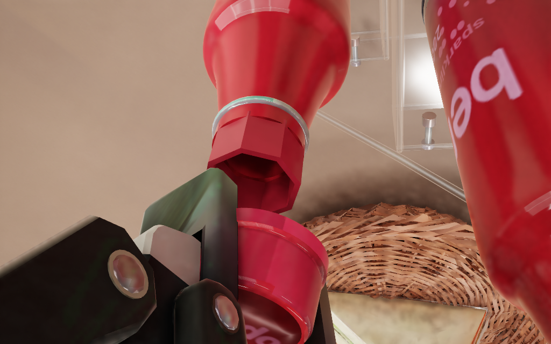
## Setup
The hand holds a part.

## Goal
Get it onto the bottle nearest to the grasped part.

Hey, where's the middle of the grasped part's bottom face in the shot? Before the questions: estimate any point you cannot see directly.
(263, 251)
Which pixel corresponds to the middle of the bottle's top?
(251, 186)
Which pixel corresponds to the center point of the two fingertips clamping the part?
(241, 238)
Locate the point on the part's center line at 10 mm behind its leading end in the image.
(251, 290)
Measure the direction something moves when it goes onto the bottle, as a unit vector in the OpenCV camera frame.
[0.10, -0.68, 0.73]
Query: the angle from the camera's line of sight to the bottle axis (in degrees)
45
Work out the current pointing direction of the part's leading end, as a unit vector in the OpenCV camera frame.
[0.25, -0.70, 0.68]
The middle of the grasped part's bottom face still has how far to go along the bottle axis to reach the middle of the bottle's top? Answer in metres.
0.0164 m
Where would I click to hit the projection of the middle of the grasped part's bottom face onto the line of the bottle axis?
(240, 238)
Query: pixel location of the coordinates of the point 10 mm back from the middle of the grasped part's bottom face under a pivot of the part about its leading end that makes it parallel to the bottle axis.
(258, 289)
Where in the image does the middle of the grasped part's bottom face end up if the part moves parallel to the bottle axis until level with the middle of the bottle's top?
(271, 199)
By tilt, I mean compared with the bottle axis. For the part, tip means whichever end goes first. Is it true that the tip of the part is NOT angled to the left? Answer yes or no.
yes
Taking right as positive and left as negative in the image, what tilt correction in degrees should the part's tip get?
-8°
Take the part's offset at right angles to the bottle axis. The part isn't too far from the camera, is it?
Yes, it is.
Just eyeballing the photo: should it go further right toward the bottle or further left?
It should go further left.
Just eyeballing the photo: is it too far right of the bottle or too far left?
It's too far right.
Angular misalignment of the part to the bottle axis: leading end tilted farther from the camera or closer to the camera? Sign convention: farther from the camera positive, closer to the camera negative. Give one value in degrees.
-4
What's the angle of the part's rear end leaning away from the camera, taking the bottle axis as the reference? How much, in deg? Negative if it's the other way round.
4
